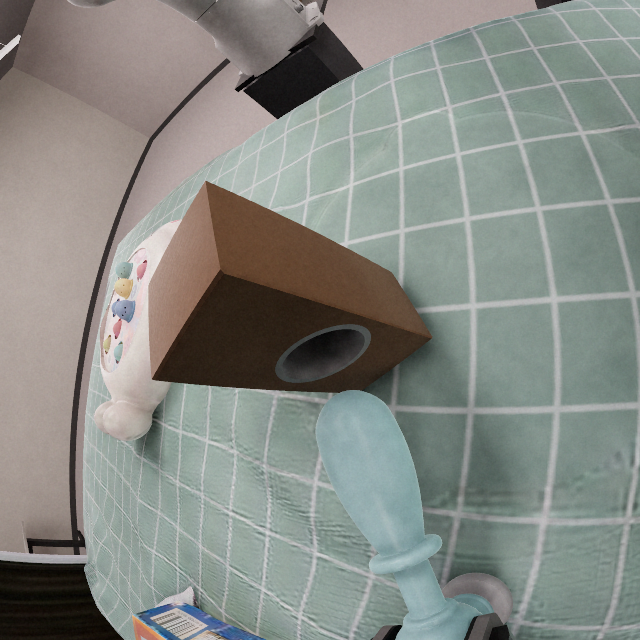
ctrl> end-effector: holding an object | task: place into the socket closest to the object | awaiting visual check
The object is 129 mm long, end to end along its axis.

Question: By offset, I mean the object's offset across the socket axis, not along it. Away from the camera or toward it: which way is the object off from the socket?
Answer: away
